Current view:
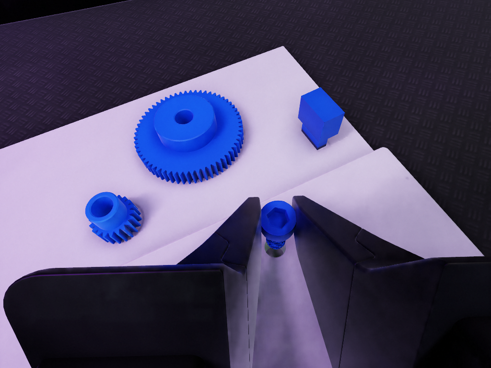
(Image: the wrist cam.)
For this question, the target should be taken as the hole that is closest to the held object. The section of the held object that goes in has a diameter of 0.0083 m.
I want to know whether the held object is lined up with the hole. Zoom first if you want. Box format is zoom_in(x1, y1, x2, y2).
zoom_in(230, 200, 330, 300)
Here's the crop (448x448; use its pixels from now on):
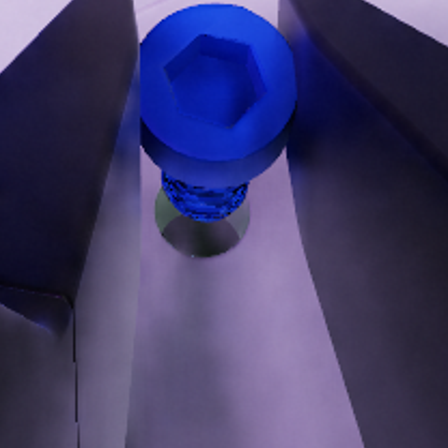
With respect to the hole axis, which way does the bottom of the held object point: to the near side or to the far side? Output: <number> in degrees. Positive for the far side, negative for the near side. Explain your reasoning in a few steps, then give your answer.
If it were straight, the held object would be seen about 19° from end-on
It's seen about 15° from end-on
Its top leans 19 - 15 = 4° to the near side, so its bottom points to the far side
So: 4
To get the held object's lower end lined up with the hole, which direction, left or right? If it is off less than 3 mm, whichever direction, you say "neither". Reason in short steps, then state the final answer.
Bottom at (204, 178), hole at (202, 210)
Gap along the axis ≈ 3.8 mm
Pushed straight in, it lands at (204, 191)
Its miss has a component of 0.8 px right
Scale that way ≈ 10.38 px/mm
Offset = 0.8 / 10.38 = 0.1 mm
So: neither
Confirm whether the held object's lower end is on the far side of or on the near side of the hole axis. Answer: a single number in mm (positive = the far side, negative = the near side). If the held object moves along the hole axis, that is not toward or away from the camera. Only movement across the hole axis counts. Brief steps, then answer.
Bottom at (204, 178), hole at (202, 210)
Gap along the axis ≈ 3.8 mm
Pushed straight in, it lands at (204, 191)
Its miss has a component of 18.8 px to the far side
Scale that way ≈ 9.93 px/mm
Offset = 18.8 / 9.93 = 1.9 mm
So: 1.9
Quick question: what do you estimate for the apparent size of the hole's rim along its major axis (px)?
94
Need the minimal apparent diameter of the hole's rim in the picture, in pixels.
89
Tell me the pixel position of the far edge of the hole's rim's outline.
(204, 165)
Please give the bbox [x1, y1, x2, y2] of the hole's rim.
[155, 166, 248, 256]
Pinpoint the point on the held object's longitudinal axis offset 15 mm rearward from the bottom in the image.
(207, 132)
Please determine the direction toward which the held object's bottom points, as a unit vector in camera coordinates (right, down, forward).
[0.07, 0.43, 0.90]
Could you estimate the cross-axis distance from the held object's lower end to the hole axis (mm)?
1.9
